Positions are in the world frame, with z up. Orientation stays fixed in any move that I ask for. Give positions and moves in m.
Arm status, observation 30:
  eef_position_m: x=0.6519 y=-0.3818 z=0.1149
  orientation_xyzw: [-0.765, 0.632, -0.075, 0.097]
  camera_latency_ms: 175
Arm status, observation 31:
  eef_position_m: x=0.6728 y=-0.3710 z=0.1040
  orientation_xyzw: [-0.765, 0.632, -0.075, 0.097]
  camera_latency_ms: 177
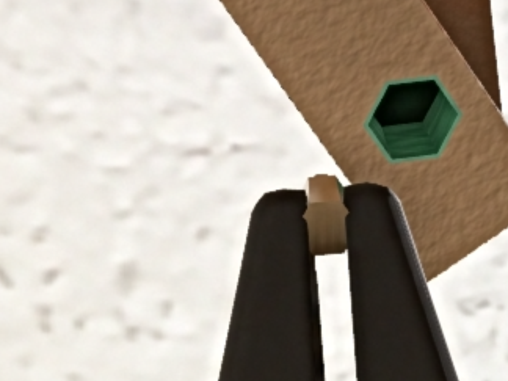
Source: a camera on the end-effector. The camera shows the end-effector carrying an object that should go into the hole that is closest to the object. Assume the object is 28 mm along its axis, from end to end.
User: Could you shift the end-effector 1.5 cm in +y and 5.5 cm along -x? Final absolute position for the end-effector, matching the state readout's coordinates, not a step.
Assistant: x=0.6178 y=-0.3560 z=0.1040
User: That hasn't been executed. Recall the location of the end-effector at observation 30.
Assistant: x=0.6519 y=-0.3818 z=0.1149
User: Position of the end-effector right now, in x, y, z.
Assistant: x=0.6728 y=-0.3710 z=0.1040
